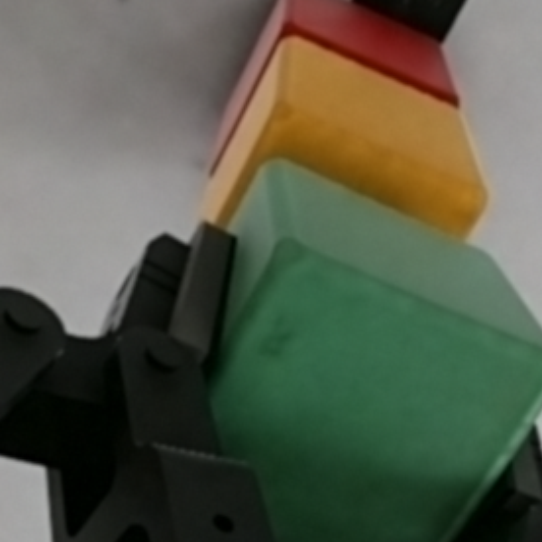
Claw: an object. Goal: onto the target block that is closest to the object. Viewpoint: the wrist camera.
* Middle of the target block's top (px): (333, 250)
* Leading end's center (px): (323, 312)
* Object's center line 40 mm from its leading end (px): (347, 418)
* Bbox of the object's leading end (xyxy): [152, 149, 494, 453]
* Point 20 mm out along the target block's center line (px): (334, 304)
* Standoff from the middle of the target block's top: 18.3 mm
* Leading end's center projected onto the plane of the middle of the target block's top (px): (323, 263)

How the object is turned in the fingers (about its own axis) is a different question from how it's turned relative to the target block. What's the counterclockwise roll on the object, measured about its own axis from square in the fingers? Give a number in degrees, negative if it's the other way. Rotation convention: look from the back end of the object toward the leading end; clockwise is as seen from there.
2.3

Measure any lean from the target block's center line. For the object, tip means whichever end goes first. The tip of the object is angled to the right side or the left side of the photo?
It is angled to the left side.

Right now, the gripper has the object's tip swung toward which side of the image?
Left

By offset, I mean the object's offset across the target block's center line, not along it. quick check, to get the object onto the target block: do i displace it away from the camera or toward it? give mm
toward the camera, 3.0 mm

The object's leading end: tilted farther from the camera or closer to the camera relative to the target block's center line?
Farther

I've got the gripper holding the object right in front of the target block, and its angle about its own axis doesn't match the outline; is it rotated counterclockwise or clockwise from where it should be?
It's rotated 2.1° clockwise from where it should be.

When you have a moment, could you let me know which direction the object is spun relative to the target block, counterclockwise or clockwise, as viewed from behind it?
Clockwise

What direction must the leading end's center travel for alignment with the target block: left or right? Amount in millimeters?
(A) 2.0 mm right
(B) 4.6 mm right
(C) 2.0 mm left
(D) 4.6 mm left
A
